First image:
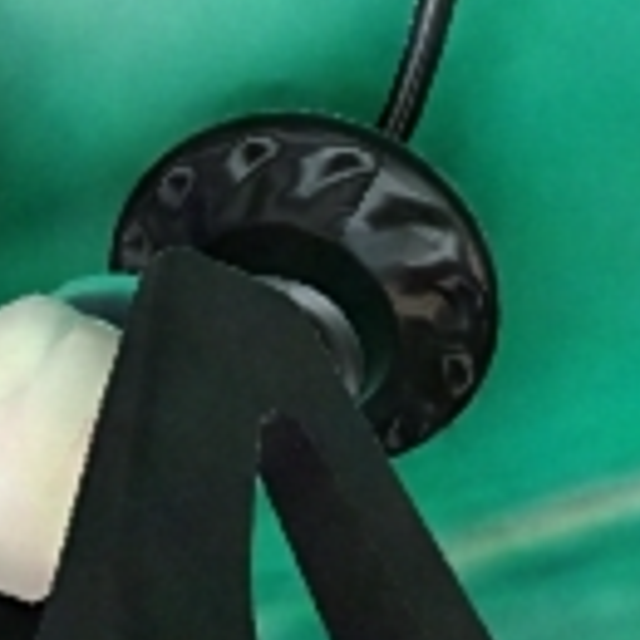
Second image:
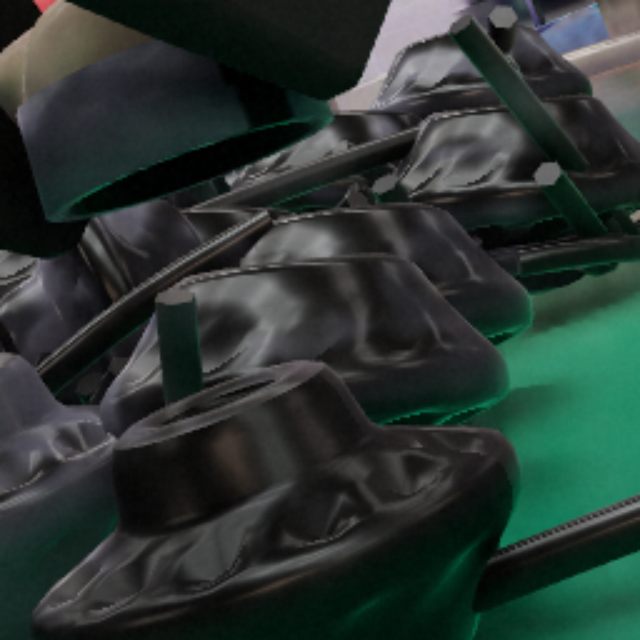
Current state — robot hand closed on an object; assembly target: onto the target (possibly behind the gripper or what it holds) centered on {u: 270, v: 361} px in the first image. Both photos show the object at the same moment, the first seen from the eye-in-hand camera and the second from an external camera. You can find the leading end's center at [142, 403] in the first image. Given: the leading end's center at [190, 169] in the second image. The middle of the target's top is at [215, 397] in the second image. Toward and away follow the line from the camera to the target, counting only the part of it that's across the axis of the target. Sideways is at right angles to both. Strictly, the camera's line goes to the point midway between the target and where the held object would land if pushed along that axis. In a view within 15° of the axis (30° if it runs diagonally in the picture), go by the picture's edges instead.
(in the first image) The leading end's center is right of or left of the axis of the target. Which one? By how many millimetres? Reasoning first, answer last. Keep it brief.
Leading end at [142, 403], target at [270, 361]
Gap along the axis ≈ 17.3 mm
Pushed straight on, it lands at [196, 306]
Its miss has a component of 90.0 px left
Scale that way ≈ 10.46 px/mm
Offset = 90.0 / 10.46 = 8.6 mm
Final answer: left, 8.6 mm
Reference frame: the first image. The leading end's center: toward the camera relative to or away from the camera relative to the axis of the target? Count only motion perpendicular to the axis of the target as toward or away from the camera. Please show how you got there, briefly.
The first image: leading end at [142, 403], target at [270, 361]
The second image: leading end at [190, 169], target at [215, 397]
Let g be the gap along the axis, d the offset away from the first image's camera, and s the offset to the right in the first image
s ≈ -8.6 mm
In the first image it looks 8.1 mm out along the axis: 0.57 g + 0.82 d + 0.04 s = 8.1
In the second image it looks 18.0 mm out along the axis: 0.99 g + 0.05 d - 0.11 s = 18.0
Solving: g = 17.3 mm, d = -1.7 mm
Final answer: toward
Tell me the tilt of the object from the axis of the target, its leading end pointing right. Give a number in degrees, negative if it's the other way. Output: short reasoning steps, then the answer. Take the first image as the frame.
Leading end at [142, 403]
10 mm back along its center line: [87, 461]
If it were straight, that would be at [105, 468]
The difference has a component of 19.1 px left
At about 12.1 px/mm, that's 19.1 / 12.1 = 1.6 mm
Its tail end leans asin(1.6 / 10) = 9° that way, so its leading end points right
Final answer: 9
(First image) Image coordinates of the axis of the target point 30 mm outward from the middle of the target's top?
[181, 550]
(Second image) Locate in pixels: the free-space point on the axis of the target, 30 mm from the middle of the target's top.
[76, 43]
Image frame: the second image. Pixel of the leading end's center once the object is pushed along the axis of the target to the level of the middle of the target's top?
[268, 365]
